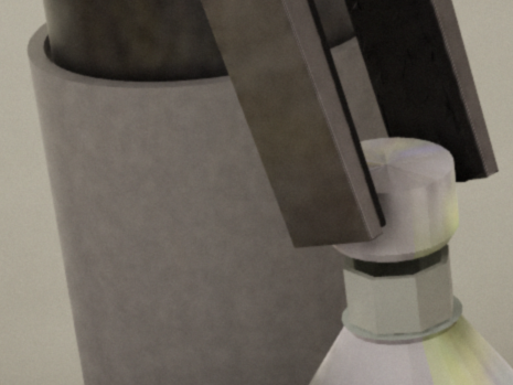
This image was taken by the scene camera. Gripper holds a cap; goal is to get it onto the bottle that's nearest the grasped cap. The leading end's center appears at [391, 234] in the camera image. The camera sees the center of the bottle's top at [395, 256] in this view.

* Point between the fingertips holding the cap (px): [396, 205]
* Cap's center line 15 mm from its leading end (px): [387, 170]
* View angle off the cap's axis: 63 degrees
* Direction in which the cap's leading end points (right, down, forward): [0.11, 0.90, 0.43]
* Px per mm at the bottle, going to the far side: 1.9
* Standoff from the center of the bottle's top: 3 mm
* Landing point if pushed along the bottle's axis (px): [393, 248]
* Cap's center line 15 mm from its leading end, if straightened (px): [384, 169]
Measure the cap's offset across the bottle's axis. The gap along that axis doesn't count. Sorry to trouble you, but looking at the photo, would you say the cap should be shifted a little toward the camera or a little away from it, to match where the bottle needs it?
toward
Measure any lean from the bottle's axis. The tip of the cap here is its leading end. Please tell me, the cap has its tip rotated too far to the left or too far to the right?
Too far to the left.
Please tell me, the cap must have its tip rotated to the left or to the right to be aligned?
To the right.
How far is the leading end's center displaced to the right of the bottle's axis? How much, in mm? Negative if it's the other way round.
0
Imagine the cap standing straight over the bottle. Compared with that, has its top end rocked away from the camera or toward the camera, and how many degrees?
Toward the camera, 3 degrees.
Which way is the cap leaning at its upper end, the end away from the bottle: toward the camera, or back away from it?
Toward the camera
